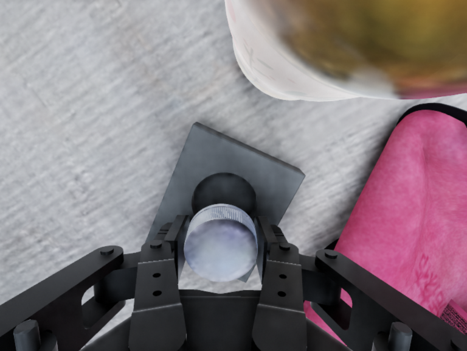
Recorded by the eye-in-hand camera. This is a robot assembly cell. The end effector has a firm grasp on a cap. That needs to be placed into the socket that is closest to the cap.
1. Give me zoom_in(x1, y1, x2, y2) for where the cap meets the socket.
zoom_in(140, 130, 320, 310)
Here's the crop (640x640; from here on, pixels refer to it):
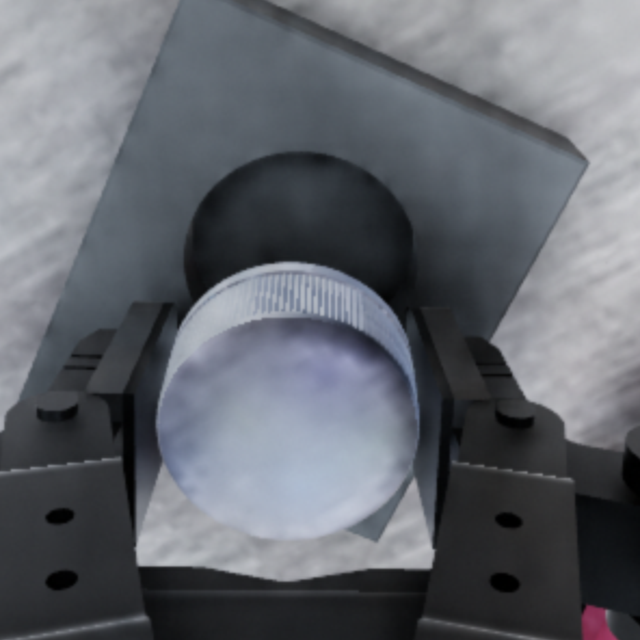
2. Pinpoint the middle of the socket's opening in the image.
[300, 264]
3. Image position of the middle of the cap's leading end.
[291, 372]
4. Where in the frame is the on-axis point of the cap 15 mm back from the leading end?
[288, 423]
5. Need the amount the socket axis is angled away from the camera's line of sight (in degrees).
23.1 degrees
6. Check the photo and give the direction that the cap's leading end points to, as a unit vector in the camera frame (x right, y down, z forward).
[-0.01, -0.30, 0.95]
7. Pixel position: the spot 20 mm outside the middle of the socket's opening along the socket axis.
[295, 315]
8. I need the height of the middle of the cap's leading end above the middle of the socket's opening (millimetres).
12 mm
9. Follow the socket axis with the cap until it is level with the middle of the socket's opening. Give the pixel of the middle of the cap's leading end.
[295, 337]
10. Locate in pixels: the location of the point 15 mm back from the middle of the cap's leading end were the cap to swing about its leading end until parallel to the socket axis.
[287, 422]
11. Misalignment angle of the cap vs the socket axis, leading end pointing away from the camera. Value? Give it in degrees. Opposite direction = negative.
-0.7
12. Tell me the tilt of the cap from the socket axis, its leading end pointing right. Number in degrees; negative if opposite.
-0.8
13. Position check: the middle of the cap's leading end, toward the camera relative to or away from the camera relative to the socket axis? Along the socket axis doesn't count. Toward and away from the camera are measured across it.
away
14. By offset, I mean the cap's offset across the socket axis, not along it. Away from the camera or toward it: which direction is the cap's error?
Away from the camera.
